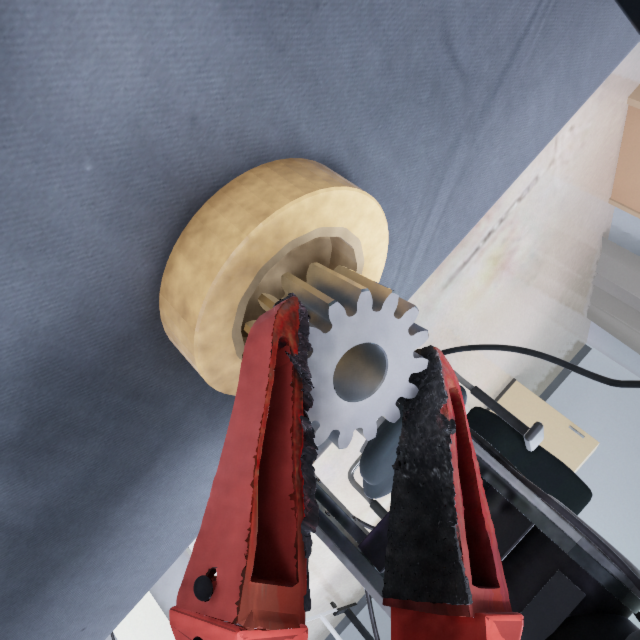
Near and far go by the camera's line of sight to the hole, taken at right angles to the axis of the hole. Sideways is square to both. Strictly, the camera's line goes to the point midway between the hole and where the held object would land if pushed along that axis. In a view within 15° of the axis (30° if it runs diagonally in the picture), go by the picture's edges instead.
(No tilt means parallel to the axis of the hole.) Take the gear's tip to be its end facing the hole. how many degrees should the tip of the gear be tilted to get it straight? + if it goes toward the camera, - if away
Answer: +24°

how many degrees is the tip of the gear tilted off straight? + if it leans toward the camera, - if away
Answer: -24°

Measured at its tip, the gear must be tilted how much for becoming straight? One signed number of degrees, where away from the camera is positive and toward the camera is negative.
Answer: -24°

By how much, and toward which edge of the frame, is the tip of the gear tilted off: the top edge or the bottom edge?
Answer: 3° toward the bottom edge

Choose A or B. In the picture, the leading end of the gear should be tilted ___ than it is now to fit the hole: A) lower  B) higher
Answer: B

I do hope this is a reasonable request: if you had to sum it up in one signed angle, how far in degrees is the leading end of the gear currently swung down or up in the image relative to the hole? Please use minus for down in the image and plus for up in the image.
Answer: -3°

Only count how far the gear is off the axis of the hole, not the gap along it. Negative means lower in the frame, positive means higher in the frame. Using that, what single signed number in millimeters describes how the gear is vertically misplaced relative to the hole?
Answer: -5.5 mm

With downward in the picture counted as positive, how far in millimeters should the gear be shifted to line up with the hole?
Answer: -5.5 mm

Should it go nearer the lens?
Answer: No
